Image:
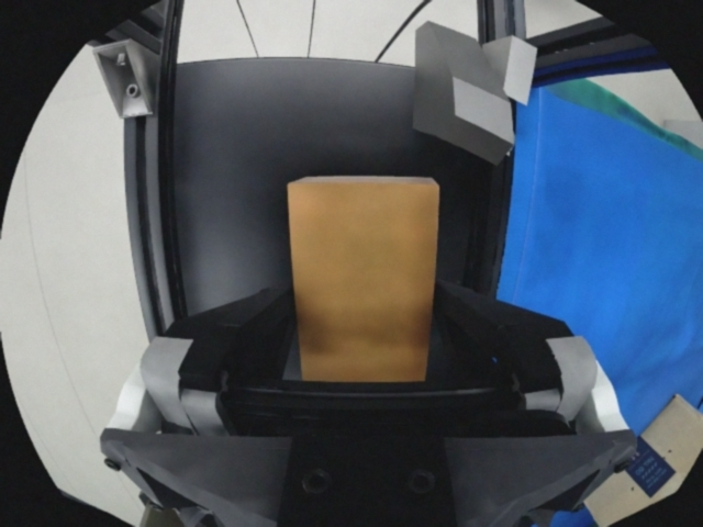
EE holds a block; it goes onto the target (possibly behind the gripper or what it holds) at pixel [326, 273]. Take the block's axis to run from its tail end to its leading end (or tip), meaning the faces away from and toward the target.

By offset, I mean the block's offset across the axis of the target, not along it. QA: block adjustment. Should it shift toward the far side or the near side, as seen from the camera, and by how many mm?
Near side, 6.1 mm
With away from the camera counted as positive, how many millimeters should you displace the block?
-6.1 mm
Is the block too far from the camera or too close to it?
Too far from the camera, by 6.1 mm.
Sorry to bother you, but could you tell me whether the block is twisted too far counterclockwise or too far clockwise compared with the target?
Counterclockwise
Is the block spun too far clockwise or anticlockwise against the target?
anticlockwise
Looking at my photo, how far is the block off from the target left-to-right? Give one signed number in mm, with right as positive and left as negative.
+20.4 mm
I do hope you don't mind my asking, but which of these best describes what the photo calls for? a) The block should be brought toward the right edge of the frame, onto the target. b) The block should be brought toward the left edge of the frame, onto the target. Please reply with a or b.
b
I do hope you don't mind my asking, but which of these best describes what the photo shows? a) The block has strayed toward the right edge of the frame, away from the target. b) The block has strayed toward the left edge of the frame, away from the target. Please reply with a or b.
a
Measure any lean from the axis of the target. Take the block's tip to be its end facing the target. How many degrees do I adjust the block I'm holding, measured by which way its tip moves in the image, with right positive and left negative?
-9°
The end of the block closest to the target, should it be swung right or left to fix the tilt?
It should be swung left.
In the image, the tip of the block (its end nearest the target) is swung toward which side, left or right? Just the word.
right
